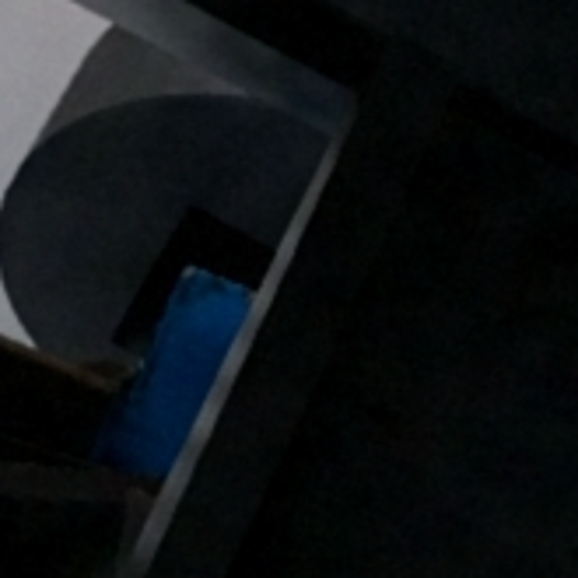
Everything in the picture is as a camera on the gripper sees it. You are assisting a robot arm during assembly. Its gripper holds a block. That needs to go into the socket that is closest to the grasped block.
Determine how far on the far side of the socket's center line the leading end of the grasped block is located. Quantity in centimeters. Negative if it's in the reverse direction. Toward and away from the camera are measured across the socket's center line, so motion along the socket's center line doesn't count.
-0.09

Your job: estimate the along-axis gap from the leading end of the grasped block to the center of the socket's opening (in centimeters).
0.97 cm

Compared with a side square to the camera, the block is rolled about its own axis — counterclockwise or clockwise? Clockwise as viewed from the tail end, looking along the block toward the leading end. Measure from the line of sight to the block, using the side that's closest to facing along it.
Clockwise

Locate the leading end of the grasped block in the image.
[266, 375]

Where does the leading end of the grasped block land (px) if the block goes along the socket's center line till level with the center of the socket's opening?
[276, 341]

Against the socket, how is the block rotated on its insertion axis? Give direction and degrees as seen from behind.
Anticlockwise 6°

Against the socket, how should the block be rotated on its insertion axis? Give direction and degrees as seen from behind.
Clockwise 6°

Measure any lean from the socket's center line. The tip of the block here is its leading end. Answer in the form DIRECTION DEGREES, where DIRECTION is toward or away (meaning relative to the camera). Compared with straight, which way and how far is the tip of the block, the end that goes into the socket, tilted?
toward 4

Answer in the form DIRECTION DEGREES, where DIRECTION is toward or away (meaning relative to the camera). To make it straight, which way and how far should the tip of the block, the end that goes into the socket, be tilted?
away 4

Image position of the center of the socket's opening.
[252, 336]

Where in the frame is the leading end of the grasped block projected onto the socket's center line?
[241, 370]

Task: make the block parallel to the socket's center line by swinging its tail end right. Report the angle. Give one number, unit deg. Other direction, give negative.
1
